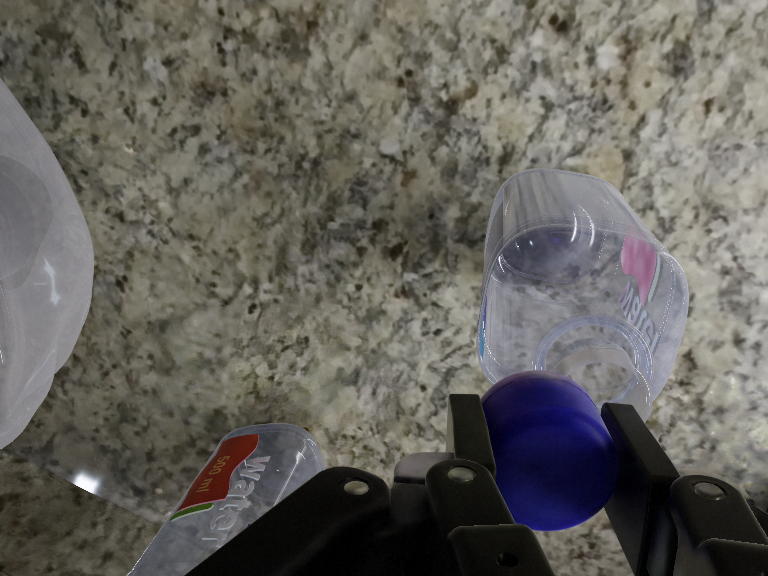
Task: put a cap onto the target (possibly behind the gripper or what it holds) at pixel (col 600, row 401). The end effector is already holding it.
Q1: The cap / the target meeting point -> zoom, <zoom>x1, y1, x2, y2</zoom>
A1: <zoom>330, 160, 710, 540</zoom>
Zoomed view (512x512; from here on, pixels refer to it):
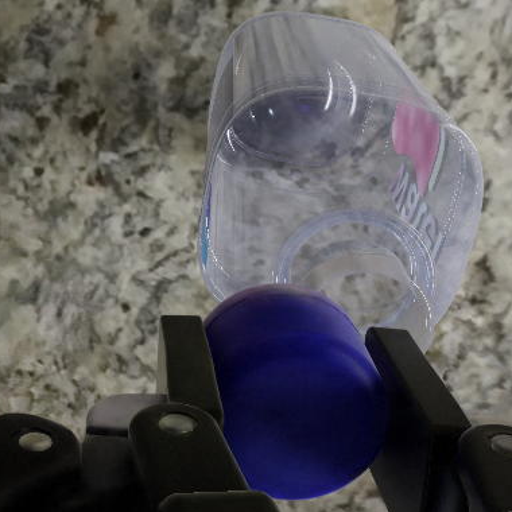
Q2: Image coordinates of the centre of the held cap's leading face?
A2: (275, 362)
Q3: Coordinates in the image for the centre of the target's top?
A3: (364, 325)
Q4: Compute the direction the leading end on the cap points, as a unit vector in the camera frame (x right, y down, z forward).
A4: [0.06, -0.26, 0.96]
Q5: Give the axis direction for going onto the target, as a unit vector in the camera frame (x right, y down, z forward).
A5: [0.15, -0.32, 0.93]
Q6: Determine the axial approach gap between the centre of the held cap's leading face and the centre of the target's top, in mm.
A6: 12.3 mm
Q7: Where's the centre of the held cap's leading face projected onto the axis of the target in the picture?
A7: (374, 358)
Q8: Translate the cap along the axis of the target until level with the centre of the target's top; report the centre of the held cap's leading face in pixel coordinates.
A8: (272, 329)
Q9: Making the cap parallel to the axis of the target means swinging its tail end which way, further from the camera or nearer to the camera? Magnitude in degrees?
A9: Further, 2 degrees
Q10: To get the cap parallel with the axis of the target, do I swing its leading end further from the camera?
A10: No
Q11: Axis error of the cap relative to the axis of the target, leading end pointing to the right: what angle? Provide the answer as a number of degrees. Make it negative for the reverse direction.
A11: -6
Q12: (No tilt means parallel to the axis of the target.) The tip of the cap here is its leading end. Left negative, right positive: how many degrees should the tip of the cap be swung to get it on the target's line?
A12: 6°
